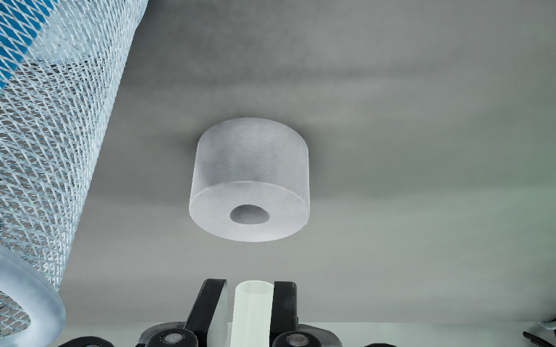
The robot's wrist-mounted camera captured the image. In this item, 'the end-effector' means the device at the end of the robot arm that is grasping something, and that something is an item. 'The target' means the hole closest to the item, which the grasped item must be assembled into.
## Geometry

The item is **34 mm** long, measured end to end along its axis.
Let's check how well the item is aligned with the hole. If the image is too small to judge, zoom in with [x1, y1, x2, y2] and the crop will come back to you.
[180, 137, 390, 347]
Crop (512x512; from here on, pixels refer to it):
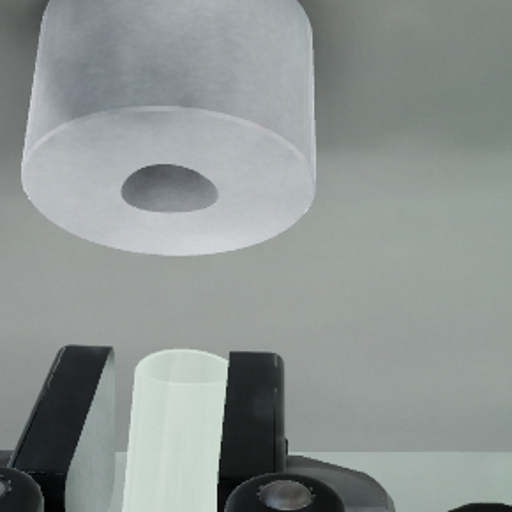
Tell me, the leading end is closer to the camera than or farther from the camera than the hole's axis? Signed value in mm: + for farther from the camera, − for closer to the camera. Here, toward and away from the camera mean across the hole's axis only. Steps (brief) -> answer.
Leading end at (187, 368), hole at (168, 190)
Gap along the axis ≈ 32.0 mm
Pushed straight in, it lands at (195, 175)
Its miss has a component of 16.5 px closer to the camera
Scale that way ≈ 3.12 px/mm
Offset = 16.5 / 3.12 = 5.3 mm
=> -5.3
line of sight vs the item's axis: 70°
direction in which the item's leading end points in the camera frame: [0.04, -0.83, 0.55]
